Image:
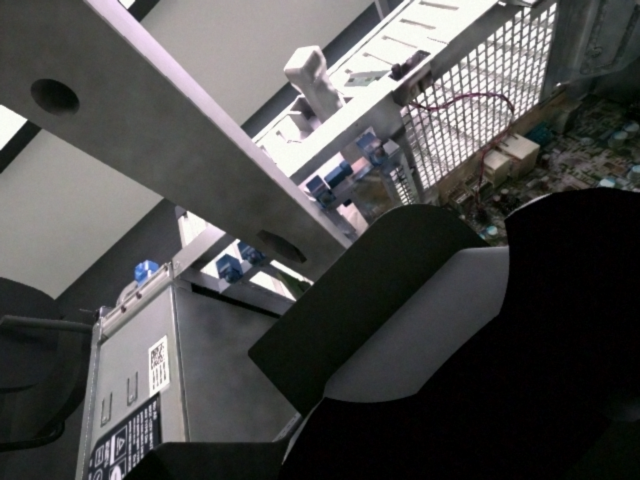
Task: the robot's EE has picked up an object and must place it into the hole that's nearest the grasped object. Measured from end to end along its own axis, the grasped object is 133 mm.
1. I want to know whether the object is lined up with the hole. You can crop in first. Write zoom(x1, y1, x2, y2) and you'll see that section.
zoom(230, 220, 330, 320)
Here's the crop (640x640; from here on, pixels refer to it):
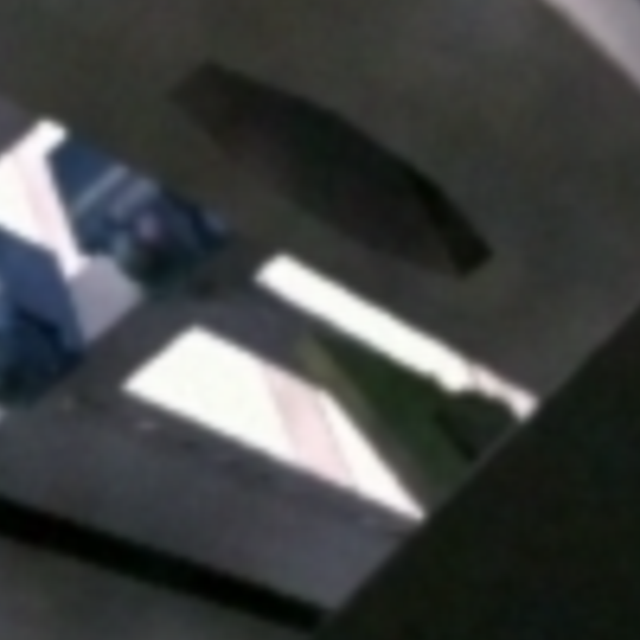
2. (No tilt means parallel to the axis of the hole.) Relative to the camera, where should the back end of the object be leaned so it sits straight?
Toward the camera
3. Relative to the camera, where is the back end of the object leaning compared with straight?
Away from the camera
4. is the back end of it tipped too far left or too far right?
right
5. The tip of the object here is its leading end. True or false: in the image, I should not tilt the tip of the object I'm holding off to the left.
True
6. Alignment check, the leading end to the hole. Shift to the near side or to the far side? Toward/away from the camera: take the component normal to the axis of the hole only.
near side
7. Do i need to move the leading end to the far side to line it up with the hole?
no
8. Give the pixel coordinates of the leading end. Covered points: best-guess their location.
(410, 376)
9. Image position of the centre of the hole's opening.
(350, 182)
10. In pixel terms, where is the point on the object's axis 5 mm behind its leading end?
(453, 428)
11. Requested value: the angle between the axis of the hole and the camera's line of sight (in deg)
50
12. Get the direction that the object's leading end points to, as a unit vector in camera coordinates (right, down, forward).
[-0.62, -0.63, 0.46]
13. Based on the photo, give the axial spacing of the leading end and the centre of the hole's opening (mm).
10
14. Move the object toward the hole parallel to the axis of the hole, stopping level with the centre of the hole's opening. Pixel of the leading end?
(360, 271)
